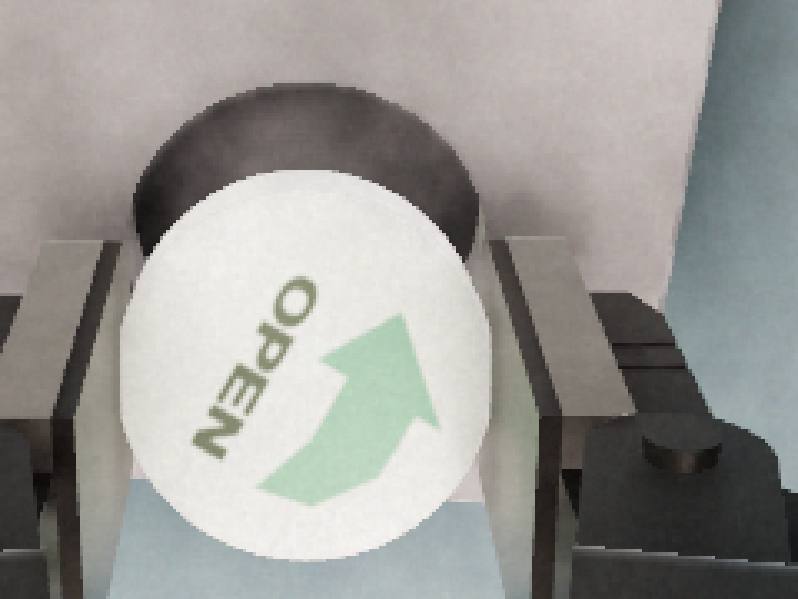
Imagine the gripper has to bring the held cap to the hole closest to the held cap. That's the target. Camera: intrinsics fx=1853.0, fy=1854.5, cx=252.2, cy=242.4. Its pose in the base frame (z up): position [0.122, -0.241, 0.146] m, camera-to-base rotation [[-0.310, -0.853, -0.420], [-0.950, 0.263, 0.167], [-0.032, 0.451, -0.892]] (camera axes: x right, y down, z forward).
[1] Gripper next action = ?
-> Swing the held cap's tail end 18.9° away from the viewer, pivoting on its leading end. Shift the held cap 6.2 mm toward the viewer. Then guide it straight in.
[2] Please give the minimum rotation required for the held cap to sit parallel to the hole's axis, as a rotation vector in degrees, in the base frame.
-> [-6, -18, 0]
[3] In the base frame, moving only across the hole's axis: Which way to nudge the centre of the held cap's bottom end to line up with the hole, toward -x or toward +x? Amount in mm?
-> +x, 5.9 mm
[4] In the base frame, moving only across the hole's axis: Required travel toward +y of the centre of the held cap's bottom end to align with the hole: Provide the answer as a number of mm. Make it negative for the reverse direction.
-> -1.9
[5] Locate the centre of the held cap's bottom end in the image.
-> (304, 347)
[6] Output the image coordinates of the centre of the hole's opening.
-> (305, 250)
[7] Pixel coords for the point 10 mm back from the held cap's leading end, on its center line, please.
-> (304, 369)
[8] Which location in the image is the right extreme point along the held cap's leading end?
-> (483, 349)
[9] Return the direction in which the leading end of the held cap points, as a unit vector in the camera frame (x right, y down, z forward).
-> [0.02, -0.14, 0.99]
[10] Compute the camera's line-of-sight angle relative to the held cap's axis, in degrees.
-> 11.1°
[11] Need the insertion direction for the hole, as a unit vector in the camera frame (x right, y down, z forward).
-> [0.03, -0.45, 0.89]
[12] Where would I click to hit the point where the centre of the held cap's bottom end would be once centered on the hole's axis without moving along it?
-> (304, 286)
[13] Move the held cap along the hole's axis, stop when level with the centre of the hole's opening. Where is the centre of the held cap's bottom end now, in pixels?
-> (304, 309)
